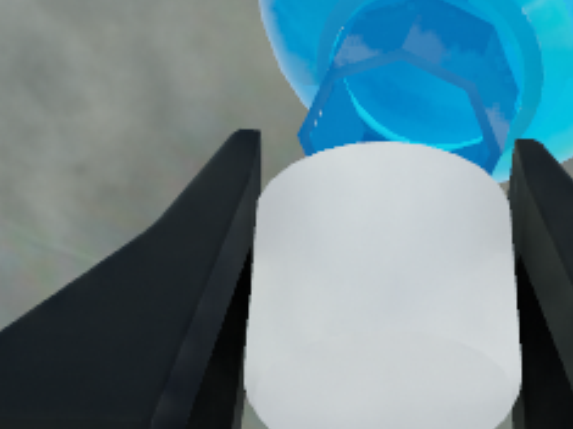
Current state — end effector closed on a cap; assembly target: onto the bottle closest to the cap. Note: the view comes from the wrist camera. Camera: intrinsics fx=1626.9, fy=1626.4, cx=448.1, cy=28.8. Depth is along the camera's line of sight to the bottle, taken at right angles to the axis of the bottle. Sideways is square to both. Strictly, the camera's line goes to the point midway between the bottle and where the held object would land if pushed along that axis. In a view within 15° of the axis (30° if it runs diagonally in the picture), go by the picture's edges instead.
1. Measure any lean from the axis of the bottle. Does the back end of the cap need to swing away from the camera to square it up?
No
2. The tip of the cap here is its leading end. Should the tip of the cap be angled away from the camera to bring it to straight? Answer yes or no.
yes
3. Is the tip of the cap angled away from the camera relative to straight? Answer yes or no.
no
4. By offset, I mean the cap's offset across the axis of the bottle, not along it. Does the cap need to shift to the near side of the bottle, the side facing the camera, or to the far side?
near
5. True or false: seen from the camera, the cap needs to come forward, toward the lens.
True
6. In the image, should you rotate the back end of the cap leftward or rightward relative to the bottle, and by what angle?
Leftward, 17.7°
